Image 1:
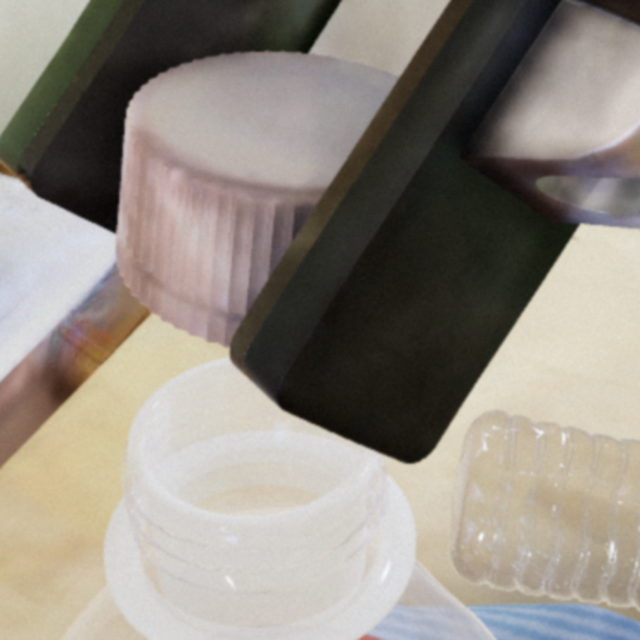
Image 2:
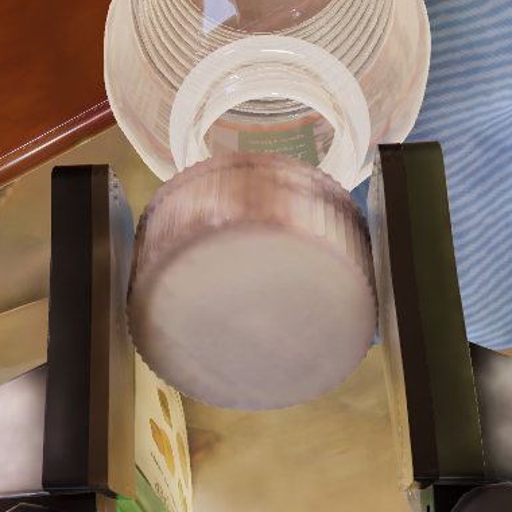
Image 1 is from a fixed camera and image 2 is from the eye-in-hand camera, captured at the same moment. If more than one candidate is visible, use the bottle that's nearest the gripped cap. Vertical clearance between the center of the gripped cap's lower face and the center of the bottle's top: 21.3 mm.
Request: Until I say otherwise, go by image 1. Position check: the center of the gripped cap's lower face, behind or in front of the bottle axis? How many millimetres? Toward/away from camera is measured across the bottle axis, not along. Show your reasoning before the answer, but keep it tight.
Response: Image 1: leading end at (283, 261), bottle at (254, 434)
Image 2: leading end at (251, 250), bottle at (270, 167)
Let g be the gap along the axis, d the offset away from image 1's camera, and s the offset to the right in image 1
s ≈ 3.8 mm
In image 1 it looks 15.1 mm out along the axis: 0.74 g + 0.67 d - 0.01 s = 15.1
In image 2 it looks -3.0 mm across the axis (right is positive): 0.84 d - 0.54 s = -3.0
Solving: g = 21.5 mm, d = -1.1 mm
So: In front, 1.1 mm
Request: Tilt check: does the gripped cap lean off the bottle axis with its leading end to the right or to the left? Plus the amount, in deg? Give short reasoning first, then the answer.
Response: Leading end at (283, 261)
10 mm back along its center line: (292, 165)
If it were straight, that would be at (278, 168)
The difference has a component of 14.6 px to the right
At about 11.37 px/mm, that's 14.6 / 11.37 = 1.3 mm
Its rear end leans asin(1.3 / 10) = 7° that way, so its leading end points to the left
So: Left, 7 degrees
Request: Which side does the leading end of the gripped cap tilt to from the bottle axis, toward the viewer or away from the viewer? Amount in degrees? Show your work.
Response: If it were straight, the gripped cap would be seen about 54° from end-on
It's seen about 58° from end-on
Its rear end leans 58 - 54 = 4° away from the viewer, so its leading end points toward the viewer
So: Toward, 4 degrees
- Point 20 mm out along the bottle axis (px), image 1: (241, 268)
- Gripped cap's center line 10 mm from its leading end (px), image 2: (251, 298)
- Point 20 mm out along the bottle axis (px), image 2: (273, 226)
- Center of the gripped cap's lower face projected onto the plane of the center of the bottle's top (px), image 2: (251, 184)
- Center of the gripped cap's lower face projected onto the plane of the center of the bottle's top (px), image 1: (293, 438)
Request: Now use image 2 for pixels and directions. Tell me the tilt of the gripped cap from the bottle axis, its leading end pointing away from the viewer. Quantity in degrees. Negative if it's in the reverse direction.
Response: -8
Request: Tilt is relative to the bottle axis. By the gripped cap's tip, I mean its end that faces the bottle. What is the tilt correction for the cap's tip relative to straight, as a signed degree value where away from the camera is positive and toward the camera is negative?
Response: +8°
